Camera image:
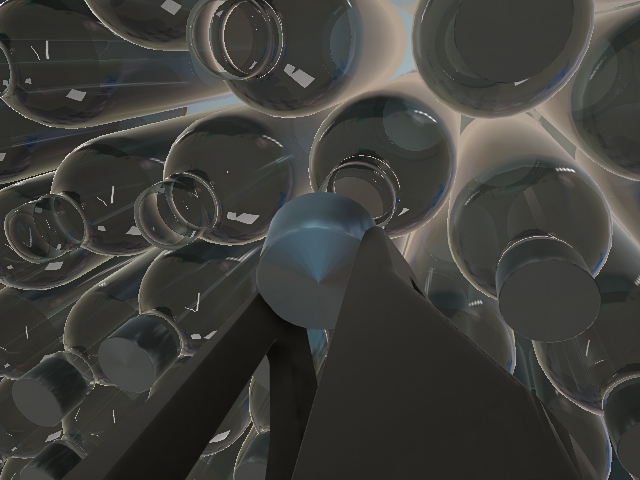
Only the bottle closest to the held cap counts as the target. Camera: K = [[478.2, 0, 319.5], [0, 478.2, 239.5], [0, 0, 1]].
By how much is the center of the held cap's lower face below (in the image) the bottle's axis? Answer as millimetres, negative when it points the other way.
-2.2

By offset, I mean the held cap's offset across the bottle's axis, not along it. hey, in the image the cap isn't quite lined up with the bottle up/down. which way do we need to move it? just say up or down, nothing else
down

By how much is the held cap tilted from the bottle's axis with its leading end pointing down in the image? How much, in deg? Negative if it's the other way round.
-9

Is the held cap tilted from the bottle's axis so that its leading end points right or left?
left
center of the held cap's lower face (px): [323, 242]
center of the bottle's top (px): [351, 207]
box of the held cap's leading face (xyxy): [267, 191, 380, 288]
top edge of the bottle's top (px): [352, 169]
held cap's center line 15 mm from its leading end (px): [319, 277]
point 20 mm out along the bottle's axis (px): [336, 228]
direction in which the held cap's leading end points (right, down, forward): [0.07, -0.51, 0.85]
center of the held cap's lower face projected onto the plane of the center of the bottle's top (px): [353, 201]
